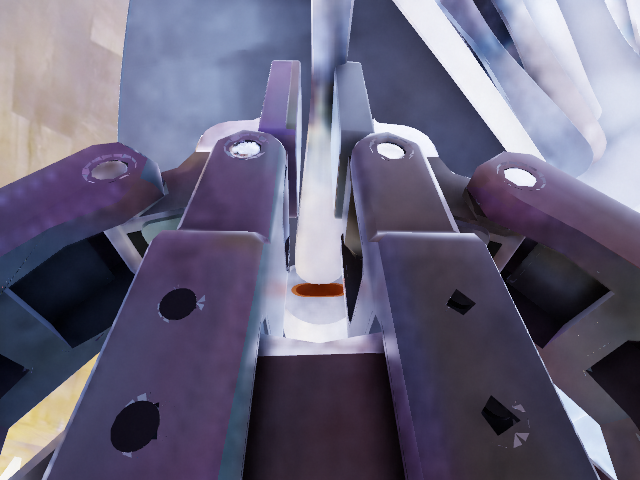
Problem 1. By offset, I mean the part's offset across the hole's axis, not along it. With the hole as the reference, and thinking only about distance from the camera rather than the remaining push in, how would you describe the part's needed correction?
Further from the camera
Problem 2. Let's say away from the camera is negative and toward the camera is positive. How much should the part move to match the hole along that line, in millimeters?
-1.8 mm
